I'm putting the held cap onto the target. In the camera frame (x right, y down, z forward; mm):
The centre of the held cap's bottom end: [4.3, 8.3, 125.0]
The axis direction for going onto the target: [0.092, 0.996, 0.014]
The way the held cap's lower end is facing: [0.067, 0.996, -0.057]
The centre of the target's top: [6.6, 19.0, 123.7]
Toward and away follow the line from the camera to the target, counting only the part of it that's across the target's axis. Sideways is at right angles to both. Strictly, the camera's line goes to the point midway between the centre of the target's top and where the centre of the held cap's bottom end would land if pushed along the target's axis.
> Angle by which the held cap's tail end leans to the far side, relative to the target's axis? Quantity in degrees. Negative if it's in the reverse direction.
+4
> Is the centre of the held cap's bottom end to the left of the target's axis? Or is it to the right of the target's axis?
left
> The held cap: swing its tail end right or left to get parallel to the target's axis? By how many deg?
left, 1 degree
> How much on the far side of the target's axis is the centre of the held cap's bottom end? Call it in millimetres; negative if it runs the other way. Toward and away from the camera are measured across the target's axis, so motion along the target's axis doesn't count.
+1
